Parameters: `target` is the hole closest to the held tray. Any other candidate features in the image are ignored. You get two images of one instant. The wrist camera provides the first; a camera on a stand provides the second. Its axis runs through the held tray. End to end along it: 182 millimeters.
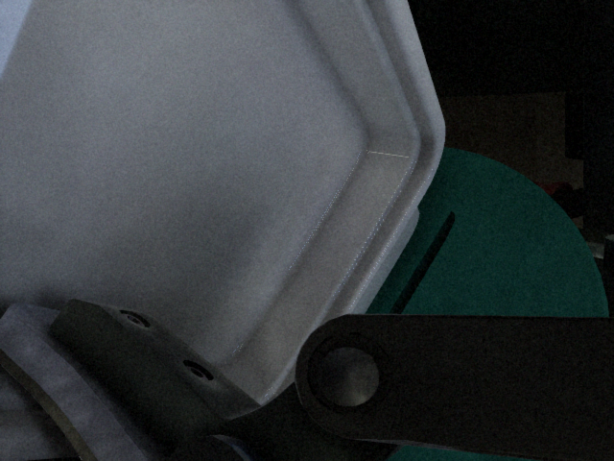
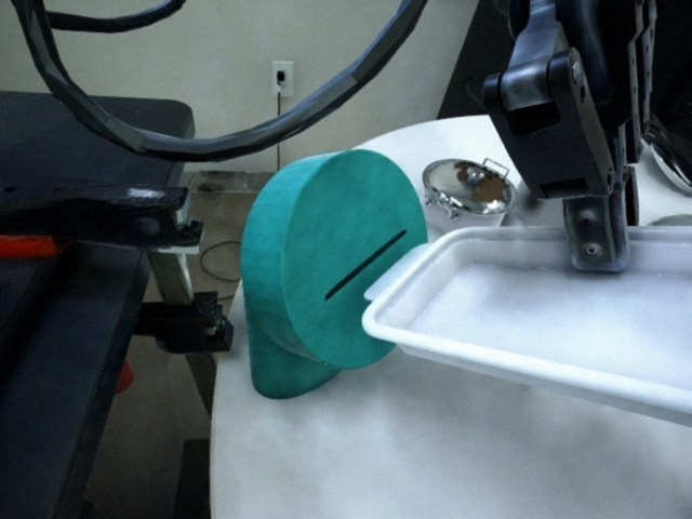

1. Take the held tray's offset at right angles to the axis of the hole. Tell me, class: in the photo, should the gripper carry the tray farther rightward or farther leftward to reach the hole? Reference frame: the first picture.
It should carry it farther rightward.
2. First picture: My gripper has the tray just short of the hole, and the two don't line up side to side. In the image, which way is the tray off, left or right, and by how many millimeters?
Left, 3.8 mm
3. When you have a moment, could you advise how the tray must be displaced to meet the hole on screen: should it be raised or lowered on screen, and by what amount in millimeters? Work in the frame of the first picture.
Lowered, 2.9 mm
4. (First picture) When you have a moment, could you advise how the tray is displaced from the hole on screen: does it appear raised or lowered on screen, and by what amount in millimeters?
Raised, 2.9 mm
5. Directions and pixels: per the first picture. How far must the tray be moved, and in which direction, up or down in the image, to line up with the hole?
2.9 mm down
